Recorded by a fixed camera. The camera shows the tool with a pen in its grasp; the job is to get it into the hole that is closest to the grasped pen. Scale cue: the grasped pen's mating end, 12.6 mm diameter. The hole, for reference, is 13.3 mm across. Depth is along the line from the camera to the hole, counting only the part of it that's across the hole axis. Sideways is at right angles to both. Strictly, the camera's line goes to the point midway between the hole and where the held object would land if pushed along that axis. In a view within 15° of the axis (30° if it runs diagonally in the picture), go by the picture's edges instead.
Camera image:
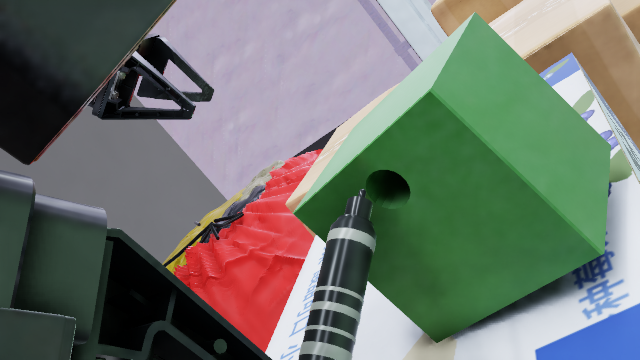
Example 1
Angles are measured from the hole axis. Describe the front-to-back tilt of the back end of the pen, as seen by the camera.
Leaning away from the camera

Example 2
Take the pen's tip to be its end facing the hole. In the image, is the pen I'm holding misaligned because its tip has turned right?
No

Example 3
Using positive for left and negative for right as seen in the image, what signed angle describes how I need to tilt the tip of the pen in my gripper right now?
-15°

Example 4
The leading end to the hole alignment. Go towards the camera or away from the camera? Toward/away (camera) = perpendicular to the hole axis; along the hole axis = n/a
away

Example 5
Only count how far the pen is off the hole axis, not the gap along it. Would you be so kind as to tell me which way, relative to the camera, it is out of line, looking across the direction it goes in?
Toward the camera
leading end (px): (363, 189)
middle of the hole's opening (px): (387, 189)
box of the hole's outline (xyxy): [365, 169, 410, 208]
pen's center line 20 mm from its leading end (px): (348, 255)
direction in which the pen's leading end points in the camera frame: [0.22, -0.85, 0.47]
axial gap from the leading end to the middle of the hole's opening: 9.3 mm
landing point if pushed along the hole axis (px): (373, 171)
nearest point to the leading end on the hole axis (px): (377, 207)
